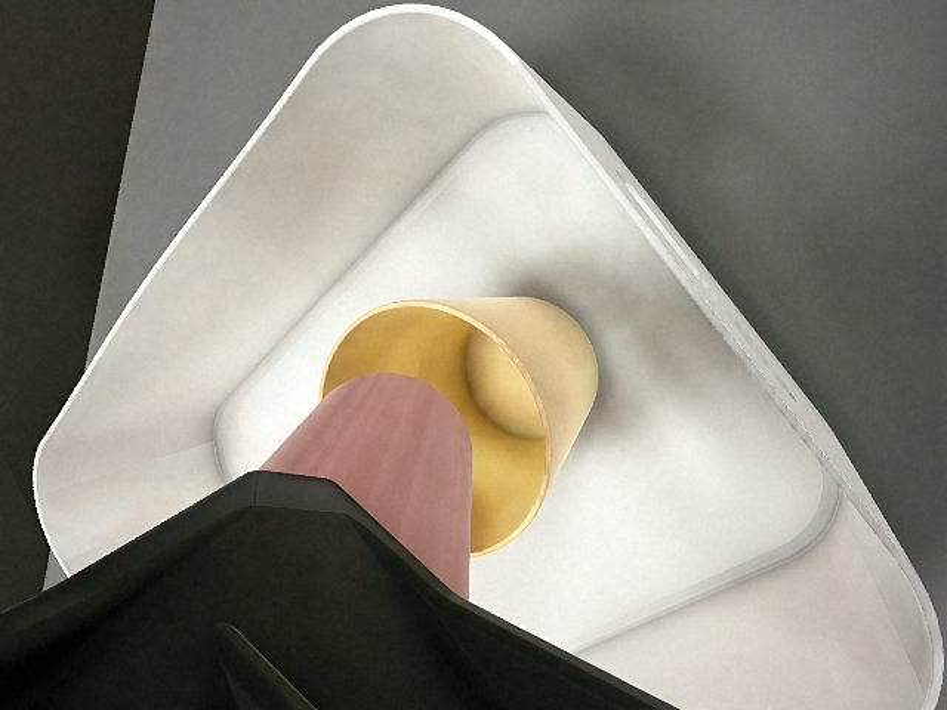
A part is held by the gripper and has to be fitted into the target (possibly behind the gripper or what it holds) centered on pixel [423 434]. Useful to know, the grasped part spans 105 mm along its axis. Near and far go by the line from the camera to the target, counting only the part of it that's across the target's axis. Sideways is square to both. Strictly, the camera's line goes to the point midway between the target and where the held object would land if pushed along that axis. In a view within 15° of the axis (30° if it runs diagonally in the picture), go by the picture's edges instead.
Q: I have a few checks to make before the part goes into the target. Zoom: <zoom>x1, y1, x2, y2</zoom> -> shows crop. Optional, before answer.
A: <zoom>210, 180, 610, 580</zoom>
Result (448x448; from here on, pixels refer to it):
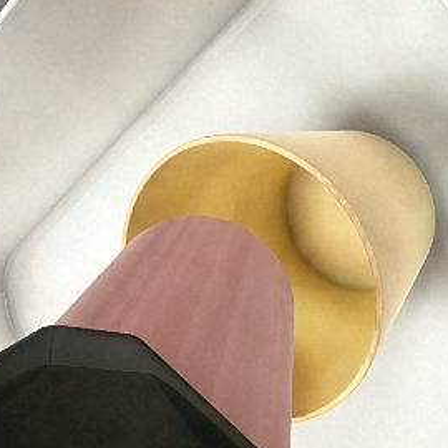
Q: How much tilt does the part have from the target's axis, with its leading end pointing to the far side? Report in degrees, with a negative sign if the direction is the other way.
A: 24
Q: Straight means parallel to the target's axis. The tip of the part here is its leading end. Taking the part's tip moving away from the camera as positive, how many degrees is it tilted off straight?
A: 24°
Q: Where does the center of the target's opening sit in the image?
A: (239,285)
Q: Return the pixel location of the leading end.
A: (199,307)
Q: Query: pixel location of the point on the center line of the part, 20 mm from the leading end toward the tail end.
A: (185,341)
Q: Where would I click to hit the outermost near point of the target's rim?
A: (349,217)
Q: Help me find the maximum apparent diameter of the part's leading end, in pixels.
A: 191
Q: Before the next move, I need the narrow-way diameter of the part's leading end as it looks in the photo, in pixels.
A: 179
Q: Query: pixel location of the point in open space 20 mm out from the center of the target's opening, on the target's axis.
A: (193,313)
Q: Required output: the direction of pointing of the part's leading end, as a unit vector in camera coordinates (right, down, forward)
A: [0.01, -0.19, 0.98]
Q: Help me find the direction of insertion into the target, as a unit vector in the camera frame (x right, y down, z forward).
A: [0.46, -0.22, 0.86]
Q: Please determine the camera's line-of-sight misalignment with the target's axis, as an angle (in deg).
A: 38
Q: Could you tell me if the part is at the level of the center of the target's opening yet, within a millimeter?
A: no
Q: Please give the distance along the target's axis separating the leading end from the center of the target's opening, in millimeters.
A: 17
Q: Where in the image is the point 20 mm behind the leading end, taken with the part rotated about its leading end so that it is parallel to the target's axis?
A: (144,341)
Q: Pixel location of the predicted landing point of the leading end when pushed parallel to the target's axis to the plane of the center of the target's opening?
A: (238,283)
